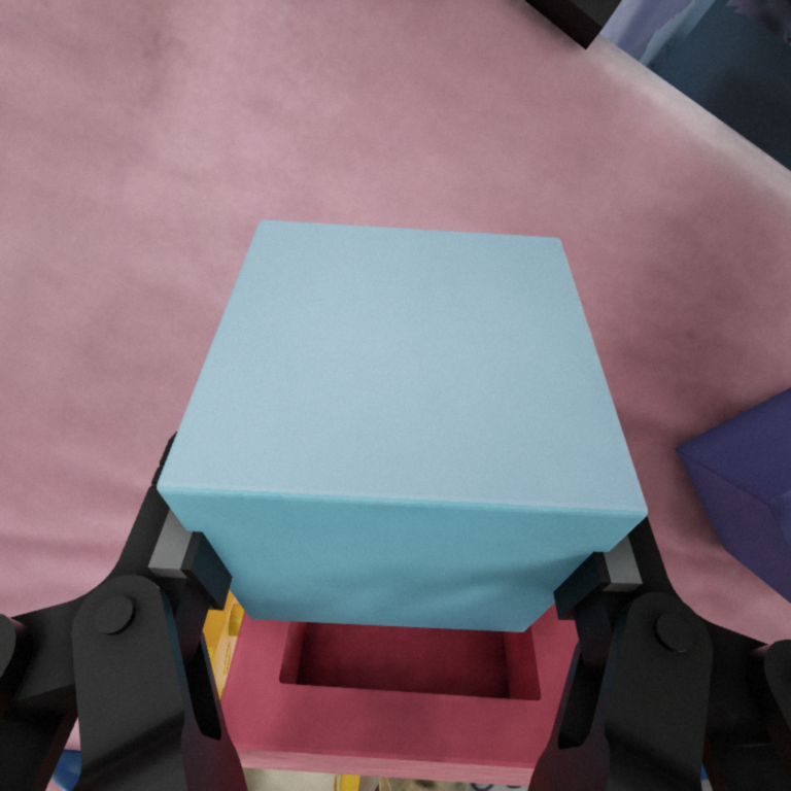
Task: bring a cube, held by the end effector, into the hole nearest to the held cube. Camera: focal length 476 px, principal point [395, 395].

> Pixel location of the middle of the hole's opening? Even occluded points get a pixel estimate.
[412, 565]
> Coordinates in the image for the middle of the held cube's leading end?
[392, 501]
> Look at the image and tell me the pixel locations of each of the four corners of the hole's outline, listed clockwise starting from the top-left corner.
[319, 467], [510, 481], [541, 701], [277, 683]
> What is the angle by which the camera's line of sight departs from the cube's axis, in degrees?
26°
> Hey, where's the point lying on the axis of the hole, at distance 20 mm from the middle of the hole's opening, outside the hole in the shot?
[418, 536]
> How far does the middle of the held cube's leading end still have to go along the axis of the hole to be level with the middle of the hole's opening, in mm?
27.1 mm
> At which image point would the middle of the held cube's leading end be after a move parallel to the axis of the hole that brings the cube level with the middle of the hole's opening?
[388, 543]
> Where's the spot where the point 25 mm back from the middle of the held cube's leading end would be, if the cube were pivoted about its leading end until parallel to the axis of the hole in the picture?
[397, 450]
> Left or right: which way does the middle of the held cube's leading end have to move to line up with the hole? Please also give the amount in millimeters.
Right, 9.0 mm
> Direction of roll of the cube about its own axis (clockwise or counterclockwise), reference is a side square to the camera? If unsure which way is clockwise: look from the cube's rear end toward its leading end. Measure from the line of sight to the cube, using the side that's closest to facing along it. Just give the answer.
Counterclockwise
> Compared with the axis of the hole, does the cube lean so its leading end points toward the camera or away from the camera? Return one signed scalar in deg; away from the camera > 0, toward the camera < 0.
5
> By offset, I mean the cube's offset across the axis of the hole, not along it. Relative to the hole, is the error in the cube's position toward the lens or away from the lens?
Away from the lens
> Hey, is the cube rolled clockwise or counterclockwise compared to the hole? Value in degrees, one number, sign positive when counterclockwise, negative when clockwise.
1
